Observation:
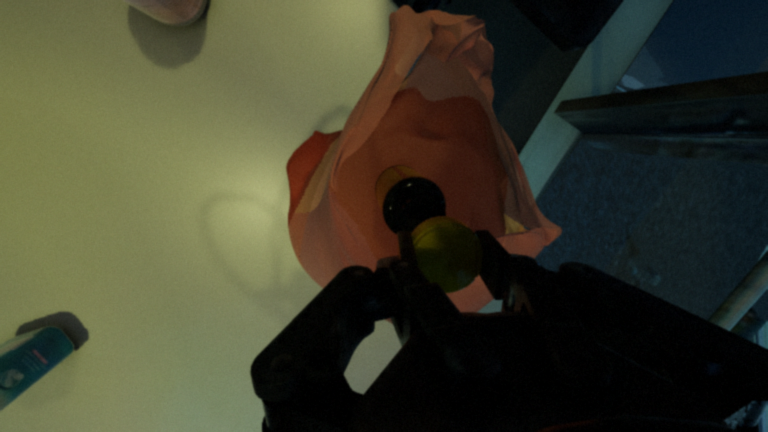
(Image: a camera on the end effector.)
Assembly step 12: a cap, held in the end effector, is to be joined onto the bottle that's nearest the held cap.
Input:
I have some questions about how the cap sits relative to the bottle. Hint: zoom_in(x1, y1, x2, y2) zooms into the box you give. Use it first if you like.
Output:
zoom_in(350, 160, 500, 310)
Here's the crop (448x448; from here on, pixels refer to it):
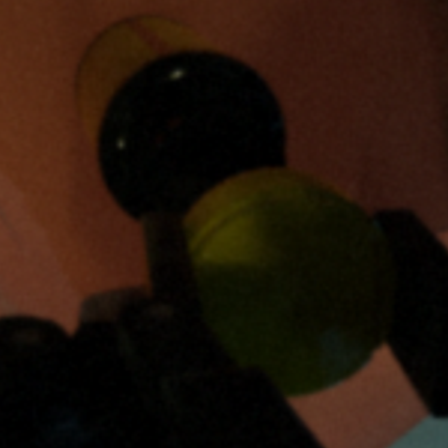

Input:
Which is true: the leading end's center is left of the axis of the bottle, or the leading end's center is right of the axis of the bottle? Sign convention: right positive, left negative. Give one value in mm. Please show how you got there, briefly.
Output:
Leading end at [271, 264], bottle at [218, 177]
Gap along the axis ≈ 34.8 mm
Pushed straight on, it lands at [227, 205]
Its miss has a component of 10.5 px right
Scale that way ≈ 4.25 px/mm
Offset = 10.5 / 4.25 = 2.5 mm
So: +2.5

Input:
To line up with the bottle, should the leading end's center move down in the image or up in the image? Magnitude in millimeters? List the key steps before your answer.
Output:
Leading end at [271, 264], bottle at [218, 177]
Gap along the axis ≈ 34.8 mm
Pushed straight on, it lands at [227, 205]
Its miss has a component of 28.0 px down in the image
Scale that way ≈ 4.12 px/mm
Offset = 28.0 / 4.12 = 6.8 mm
So: up, 6.8 mm
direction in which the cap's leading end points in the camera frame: [-0.02, -0.33, 0.95]
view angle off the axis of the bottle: 22°
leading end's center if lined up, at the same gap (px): [261, 232]
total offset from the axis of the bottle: 7.2 mm
